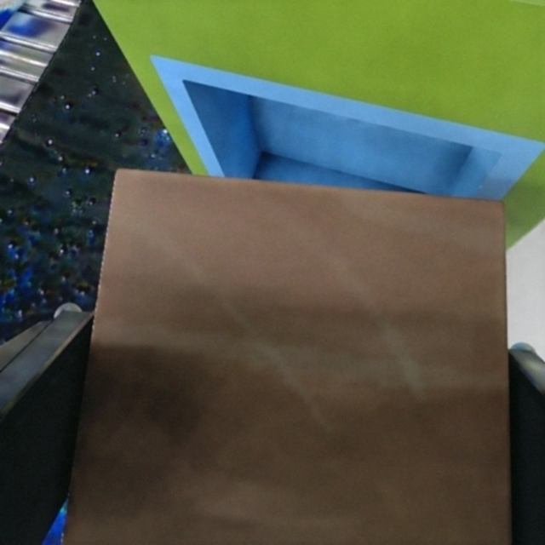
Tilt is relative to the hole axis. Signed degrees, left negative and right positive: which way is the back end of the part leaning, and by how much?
+15°
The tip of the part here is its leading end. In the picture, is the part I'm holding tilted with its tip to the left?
Yes
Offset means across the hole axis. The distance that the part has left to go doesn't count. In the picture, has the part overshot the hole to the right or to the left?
It has overshot to the left.
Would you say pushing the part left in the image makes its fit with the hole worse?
Yes
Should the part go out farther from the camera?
Yes
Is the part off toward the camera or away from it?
toward
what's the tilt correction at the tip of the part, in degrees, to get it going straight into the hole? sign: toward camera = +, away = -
-2°
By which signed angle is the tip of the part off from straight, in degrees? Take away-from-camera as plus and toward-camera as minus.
-2°
